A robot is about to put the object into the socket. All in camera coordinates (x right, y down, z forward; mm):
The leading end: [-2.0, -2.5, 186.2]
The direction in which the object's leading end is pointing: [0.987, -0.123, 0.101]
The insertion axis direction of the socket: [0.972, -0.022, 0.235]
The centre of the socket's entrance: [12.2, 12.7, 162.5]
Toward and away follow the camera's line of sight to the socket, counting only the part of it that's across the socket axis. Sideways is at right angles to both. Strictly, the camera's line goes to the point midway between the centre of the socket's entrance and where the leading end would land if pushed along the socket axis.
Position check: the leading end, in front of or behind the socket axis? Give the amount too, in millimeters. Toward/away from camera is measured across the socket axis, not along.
25.8 mm behind
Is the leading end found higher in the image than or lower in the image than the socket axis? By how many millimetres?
16.3 mm higher
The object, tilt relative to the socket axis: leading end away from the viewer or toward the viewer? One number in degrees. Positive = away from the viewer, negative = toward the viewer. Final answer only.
-8
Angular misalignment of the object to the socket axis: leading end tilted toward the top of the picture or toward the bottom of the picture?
Up
